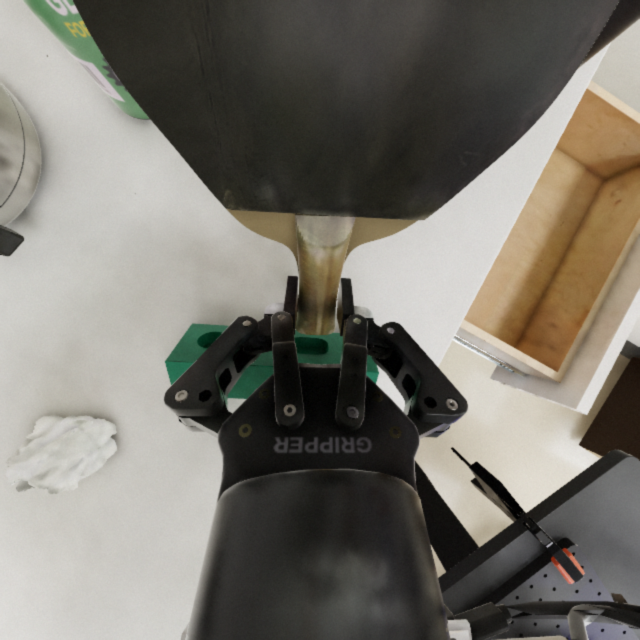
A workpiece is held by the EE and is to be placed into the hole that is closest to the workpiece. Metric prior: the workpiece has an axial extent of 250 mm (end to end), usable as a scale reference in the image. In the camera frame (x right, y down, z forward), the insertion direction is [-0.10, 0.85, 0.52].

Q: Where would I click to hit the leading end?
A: (314, 324)

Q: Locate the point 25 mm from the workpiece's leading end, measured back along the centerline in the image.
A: (316, 305)

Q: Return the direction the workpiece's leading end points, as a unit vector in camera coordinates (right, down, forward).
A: [-0.08, 0.58, 0.81]

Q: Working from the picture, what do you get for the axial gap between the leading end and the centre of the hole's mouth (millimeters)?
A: 20.7

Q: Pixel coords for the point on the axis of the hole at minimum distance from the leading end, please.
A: (310, 324)

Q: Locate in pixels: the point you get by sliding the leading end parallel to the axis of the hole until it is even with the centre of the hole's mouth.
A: (312, 345)

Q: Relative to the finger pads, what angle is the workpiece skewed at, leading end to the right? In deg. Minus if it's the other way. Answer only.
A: -1

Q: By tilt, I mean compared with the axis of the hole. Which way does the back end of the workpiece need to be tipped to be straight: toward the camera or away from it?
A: The back end needs to be tipped away from the camera.

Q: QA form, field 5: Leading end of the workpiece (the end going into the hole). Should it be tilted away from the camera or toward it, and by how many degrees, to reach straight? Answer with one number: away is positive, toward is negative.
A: -23°
